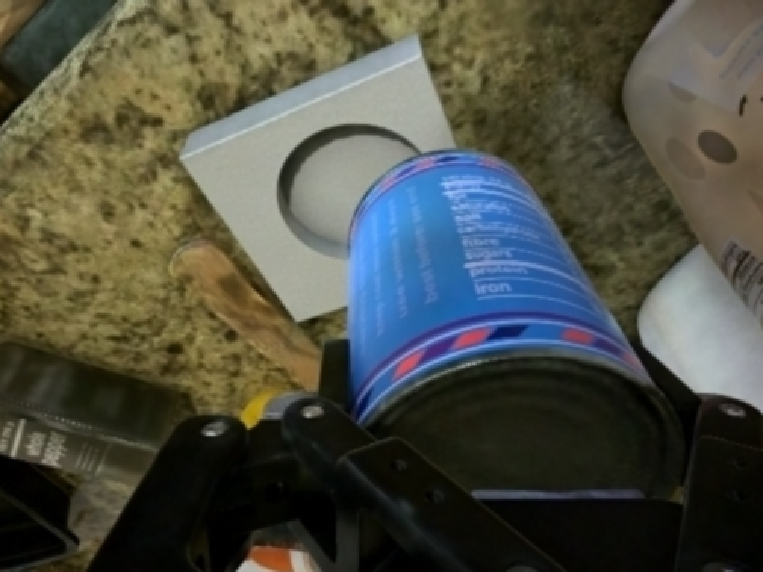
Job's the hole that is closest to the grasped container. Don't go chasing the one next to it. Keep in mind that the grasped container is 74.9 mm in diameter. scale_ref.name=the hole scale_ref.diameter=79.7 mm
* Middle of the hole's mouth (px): (356,198)
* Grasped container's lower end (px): (447,244)
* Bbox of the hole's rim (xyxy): [276, 123, 435, 260]
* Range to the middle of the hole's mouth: 30.2 cm
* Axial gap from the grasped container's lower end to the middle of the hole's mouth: 76 mm
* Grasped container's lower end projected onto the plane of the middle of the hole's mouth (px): (428,148)
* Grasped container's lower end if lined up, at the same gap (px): (356,299)

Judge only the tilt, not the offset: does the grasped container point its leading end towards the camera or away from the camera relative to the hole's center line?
Away

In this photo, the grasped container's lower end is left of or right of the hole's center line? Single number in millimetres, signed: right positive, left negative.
37

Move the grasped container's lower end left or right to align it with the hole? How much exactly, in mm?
37 mm left

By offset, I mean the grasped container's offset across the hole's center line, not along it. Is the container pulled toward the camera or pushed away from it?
pulled

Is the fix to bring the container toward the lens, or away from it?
Away from the lens, 23 mm.
